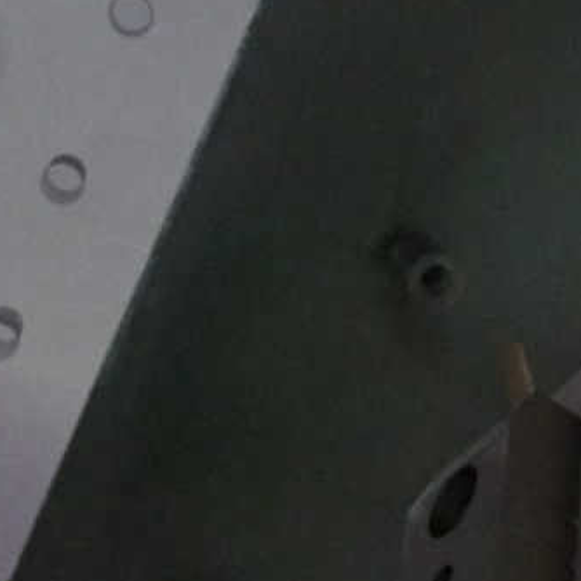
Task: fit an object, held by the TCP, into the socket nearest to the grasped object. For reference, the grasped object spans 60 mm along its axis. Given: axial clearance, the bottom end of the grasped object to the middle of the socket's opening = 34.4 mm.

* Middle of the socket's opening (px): (436, 281)
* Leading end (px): (510, 350)
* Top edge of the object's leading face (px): (511, 340)
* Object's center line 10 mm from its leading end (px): (522, 395)
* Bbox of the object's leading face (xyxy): [499, 340, 521, 359]
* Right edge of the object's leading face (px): (521, 350)
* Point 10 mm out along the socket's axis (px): (451, 299)
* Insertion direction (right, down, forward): [-0.17, -0.34, 0.92]
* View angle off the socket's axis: 18°
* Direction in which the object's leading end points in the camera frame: [-0.05, -0.52, 0.85]
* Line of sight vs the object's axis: 29°
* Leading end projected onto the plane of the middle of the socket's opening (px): (448, 276)
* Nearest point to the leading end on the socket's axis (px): (496, 355)
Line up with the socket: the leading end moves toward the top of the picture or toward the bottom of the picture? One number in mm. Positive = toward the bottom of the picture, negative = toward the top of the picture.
0.5
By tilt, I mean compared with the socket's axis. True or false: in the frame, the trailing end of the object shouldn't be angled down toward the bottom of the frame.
True
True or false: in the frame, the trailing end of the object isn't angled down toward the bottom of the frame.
False
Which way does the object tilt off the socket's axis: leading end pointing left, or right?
Right
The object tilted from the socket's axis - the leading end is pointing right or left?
Right
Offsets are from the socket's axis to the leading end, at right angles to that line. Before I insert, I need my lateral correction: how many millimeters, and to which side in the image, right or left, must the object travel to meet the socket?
1.6 mm, left
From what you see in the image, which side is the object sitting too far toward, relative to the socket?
The right
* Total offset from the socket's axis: 1.7 mm
